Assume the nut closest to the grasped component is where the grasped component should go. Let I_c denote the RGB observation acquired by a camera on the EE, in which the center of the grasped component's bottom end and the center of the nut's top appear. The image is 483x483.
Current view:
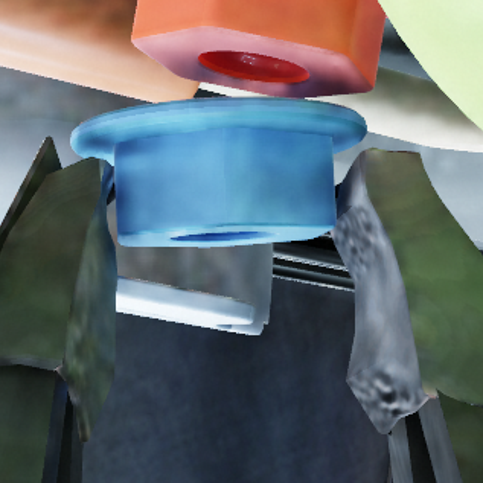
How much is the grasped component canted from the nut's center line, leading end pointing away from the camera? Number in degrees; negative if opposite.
+0.6
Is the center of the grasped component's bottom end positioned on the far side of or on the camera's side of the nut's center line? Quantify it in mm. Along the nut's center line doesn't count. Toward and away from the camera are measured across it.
far side, 9.4 mm
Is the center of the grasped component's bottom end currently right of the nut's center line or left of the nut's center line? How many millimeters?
left, 2.9 mm
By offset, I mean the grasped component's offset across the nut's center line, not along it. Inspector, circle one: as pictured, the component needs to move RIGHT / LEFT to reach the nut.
Right
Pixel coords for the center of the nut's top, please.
(253,68)
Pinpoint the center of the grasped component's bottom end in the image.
(218,126)
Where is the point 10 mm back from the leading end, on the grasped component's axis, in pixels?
(221,211)
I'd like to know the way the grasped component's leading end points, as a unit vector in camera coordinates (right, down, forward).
[-0.04, -0.99, 0.16]
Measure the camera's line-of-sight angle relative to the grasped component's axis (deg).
78.9°
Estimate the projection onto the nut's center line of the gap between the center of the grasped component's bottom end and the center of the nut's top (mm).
5.2 mm
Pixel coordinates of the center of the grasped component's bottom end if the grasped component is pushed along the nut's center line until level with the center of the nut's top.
(225,83)
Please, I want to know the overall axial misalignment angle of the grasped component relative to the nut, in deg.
12.1°
